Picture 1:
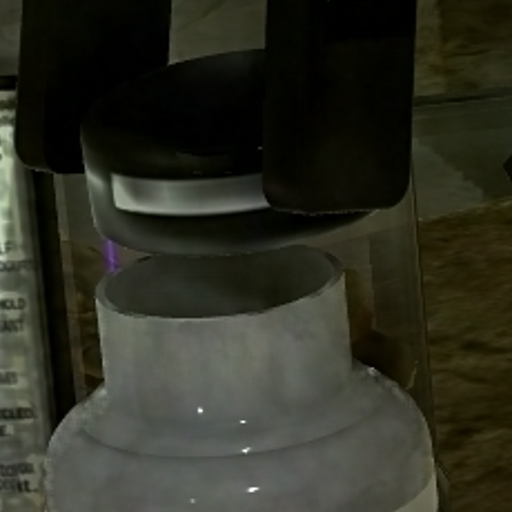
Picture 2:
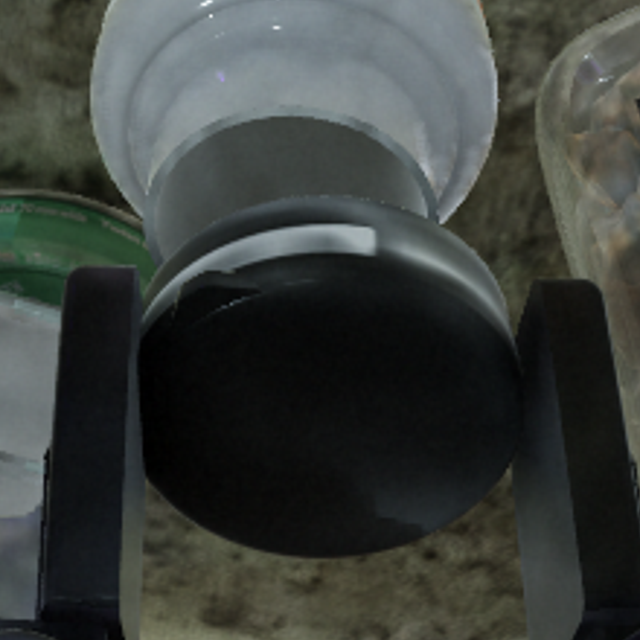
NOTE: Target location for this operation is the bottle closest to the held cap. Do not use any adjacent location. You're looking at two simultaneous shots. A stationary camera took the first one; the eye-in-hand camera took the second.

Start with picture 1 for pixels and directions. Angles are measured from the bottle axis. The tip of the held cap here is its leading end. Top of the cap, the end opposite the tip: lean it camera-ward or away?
Away
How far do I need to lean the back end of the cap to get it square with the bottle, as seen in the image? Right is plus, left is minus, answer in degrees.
3°
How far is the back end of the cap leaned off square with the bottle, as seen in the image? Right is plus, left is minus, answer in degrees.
-3°
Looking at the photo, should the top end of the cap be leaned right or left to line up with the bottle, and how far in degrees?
Right, 3°
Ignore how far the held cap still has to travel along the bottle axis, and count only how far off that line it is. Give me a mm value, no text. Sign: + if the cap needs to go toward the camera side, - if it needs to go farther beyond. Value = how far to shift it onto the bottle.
10.3
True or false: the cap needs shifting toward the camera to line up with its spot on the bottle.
True
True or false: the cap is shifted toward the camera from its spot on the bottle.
False
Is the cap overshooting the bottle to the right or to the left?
right
